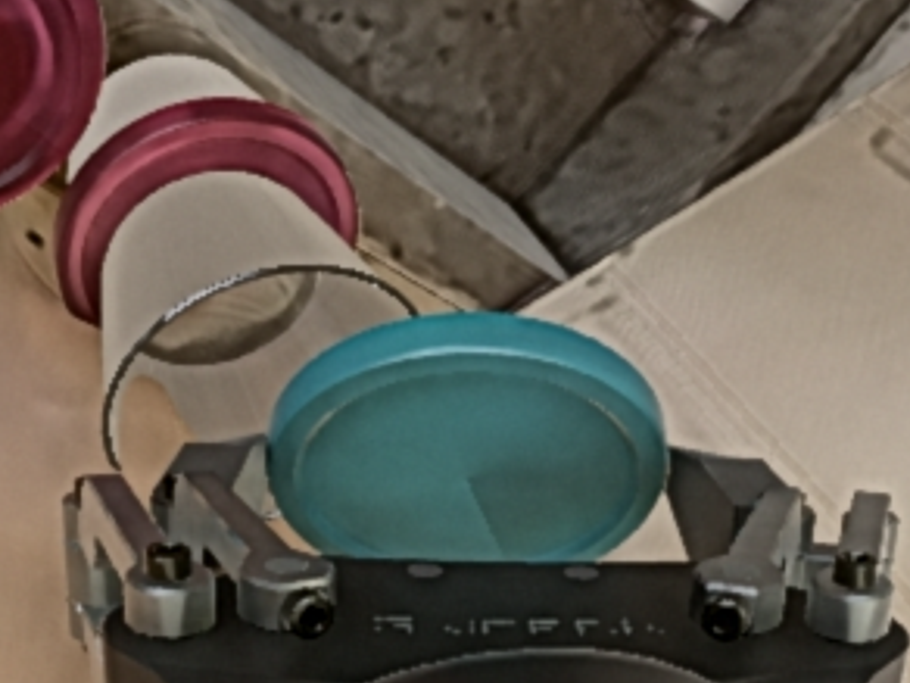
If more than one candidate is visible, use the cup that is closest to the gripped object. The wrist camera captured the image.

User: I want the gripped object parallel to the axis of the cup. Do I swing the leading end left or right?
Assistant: left

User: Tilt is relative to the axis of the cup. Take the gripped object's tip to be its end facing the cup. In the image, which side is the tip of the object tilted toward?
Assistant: Right

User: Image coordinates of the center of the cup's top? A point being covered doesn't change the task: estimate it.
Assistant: (274, 408)

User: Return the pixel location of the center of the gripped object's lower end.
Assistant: (466, 454)

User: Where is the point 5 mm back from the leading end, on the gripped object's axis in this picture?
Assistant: (467, 473)

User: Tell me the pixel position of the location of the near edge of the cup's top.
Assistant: (204, 292)

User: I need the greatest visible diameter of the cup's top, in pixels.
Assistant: 346

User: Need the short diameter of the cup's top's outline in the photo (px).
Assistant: 240

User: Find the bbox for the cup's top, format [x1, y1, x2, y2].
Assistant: [102, 266, 434, 526]

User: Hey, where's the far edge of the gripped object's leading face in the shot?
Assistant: (509, 559)

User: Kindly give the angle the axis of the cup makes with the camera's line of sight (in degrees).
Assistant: 47

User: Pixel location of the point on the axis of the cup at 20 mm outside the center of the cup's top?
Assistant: (304, 472)

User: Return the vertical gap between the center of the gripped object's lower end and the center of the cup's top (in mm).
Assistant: 32.4

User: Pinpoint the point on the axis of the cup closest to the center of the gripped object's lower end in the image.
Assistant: (324, 516)

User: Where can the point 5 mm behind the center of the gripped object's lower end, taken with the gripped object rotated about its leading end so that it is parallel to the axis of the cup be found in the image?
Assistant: (477, 471)
